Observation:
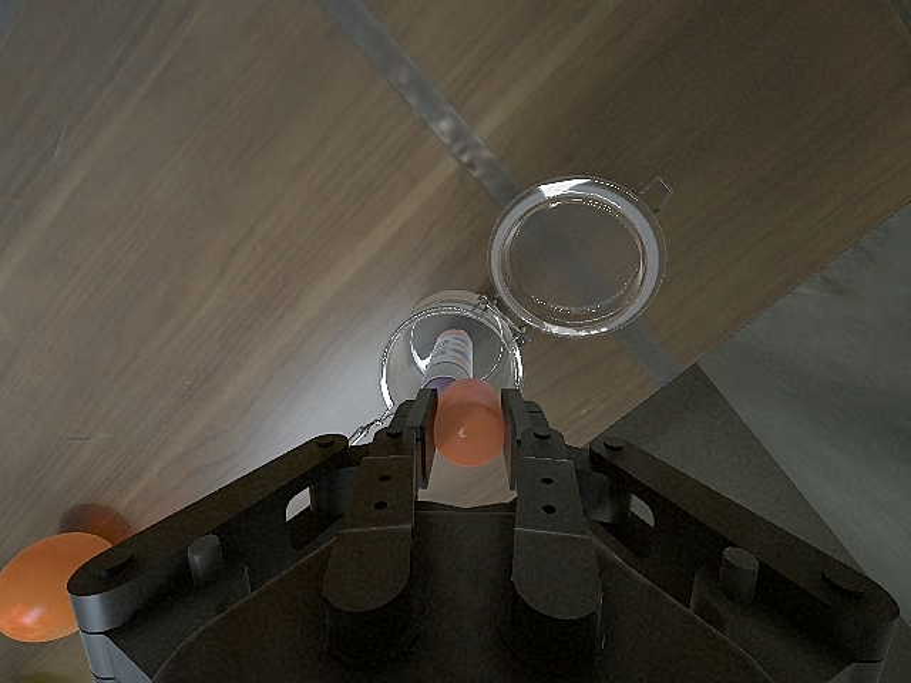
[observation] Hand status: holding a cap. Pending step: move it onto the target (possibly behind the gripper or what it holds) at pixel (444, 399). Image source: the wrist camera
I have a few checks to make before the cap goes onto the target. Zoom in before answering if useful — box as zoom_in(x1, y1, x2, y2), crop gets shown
zoom_in(390, 320, 580, 510)
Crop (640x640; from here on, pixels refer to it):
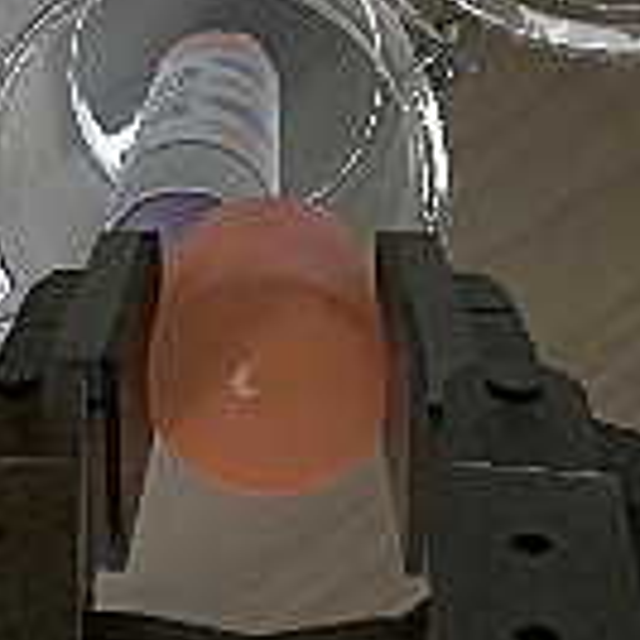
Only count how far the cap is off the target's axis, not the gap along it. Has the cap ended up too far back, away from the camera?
No
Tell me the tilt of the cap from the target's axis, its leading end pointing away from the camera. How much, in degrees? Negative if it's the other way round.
0
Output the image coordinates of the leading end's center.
[269, 296]
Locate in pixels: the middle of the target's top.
[182, 267]
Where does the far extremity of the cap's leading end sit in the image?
[257, 393]
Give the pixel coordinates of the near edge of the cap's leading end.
[281, 196]
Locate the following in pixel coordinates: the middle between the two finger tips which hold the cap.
[268, 330]
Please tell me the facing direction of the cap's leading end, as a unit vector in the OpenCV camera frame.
[0.05, -0.25, 0.97]
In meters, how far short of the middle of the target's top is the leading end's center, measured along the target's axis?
0.0188 m
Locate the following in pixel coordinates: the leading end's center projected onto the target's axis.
[171, 325]
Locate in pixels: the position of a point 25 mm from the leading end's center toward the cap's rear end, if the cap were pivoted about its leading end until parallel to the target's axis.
[267, 392]
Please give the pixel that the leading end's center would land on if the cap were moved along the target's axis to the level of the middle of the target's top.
[270, 241]
